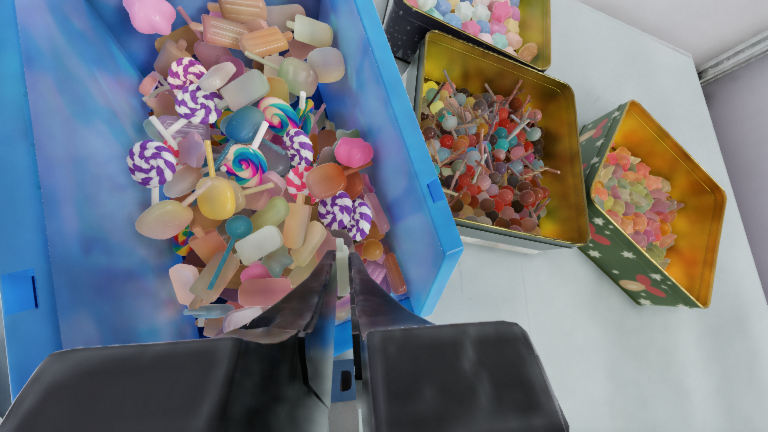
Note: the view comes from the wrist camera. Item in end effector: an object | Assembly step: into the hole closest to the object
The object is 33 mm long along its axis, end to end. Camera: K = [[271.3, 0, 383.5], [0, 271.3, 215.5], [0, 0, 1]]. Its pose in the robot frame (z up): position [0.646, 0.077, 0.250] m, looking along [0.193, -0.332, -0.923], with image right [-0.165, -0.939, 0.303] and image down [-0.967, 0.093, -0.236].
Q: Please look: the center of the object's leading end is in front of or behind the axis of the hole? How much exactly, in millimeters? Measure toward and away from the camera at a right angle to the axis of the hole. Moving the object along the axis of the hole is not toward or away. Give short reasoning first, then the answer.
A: Leading end at (344,291), hole at (346,380)
Gap along the axis ≈ 58.0 mm
Pushed straight in, it lands at (348,378)
Its miss has a component of 1.4 px away from the viewer
Scale that way ≈ 1.35 px/mm
Offset = 1.4 / 1.35 = 1.0 mm
Answer: 1.0 mm behind
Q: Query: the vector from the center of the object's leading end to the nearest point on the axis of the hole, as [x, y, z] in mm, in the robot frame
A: [-0.3, 1.8, 0.7]
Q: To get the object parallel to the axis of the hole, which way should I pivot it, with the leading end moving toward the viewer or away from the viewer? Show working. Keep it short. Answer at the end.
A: If it were straight, the object would be seen about 61° from end-on
It's seen about 52° from end-on
Its back end leans 61 - 52 = 9° toward the viewer, so its leading end points away from the viewer
Answer: Toward
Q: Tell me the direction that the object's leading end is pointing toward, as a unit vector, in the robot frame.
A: [-0.82, -0.03, -0.58]
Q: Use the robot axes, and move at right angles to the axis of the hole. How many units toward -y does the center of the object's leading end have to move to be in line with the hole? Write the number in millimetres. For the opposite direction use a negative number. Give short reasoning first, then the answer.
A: Move to the right ≈ -1.6 mm, along [-0.08, -0.98, 0.16]
Move away from the viewer ≈ -1.0 mm, along [0.44, -0.18, -0.88]
y: -1.6 × -0.98 + -1.0 × -0.18 = 1.7 mm
Answer: -1.7
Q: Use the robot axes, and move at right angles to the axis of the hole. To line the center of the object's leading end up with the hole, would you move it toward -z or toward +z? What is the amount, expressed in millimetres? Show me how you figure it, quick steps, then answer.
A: Move to the right ≈ -1.6 mm, along [-0.08, -0.98, 0.16]
Move away from the viewer ≈ -1.0 mm, along [0.44, -0.18, -0.88]
z: -1.6 × 0.16 + -1.0 × -0.88 = 0.6 mm
Answer: 0.6 mm +z
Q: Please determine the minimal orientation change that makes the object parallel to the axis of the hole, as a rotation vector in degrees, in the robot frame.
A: [1, 9, -1]
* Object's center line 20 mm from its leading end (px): (342,260)
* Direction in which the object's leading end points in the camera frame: [-0.02, 0.92, 0.39]
